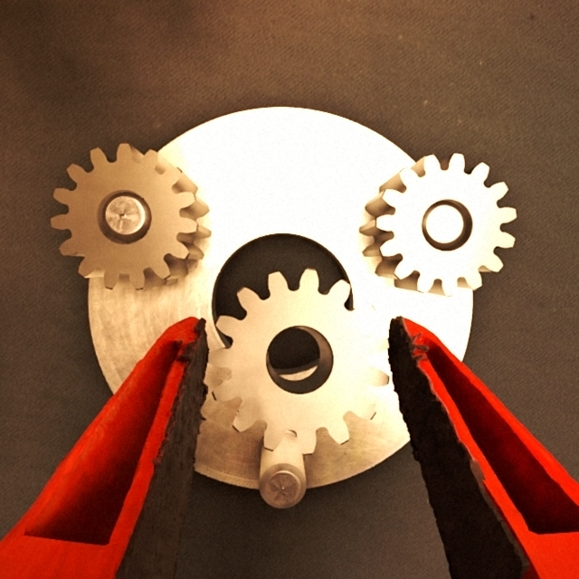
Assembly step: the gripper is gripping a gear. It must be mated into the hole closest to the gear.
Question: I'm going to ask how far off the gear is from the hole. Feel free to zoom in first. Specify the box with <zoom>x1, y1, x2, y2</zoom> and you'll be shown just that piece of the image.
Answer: <zoom>210, 190, 520, 500</zoom>
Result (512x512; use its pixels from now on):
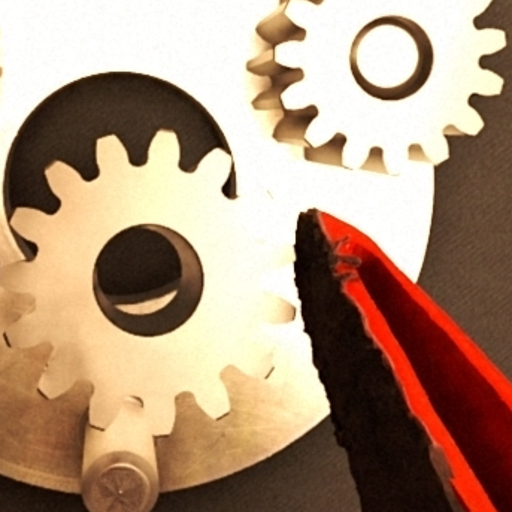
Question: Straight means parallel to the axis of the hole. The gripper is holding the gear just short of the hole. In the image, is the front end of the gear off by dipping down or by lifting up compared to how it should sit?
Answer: down
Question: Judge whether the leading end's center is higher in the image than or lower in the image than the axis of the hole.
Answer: lower
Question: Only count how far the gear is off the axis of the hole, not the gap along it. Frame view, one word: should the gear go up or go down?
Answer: up
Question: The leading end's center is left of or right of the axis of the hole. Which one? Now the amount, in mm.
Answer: right, 2.8 mm
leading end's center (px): (139, 270)
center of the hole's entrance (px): (120, 188)
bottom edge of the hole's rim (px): (120, 304)
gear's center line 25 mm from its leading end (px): (148, 279)
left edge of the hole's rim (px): (2, 189)
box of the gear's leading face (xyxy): [17, 151, 257, 394]
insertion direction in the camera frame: [-0.03, -0.06, 1.00]
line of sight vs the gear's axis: 4.0°
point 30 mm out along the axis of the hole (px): (123, 205)
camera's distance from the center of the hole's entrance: 14.8 cm
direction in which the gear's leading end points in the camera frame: [-0.04, 0.10, 0.99]
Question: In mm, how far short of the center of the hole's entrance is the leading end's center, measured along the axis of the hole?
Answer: Unclear when looking along the axis: about 17 to 33 mm. A look from the side would settle it.
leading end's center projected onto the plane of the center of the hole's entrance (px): (133, 242)
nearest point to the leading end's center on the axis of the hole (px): (123, 204)
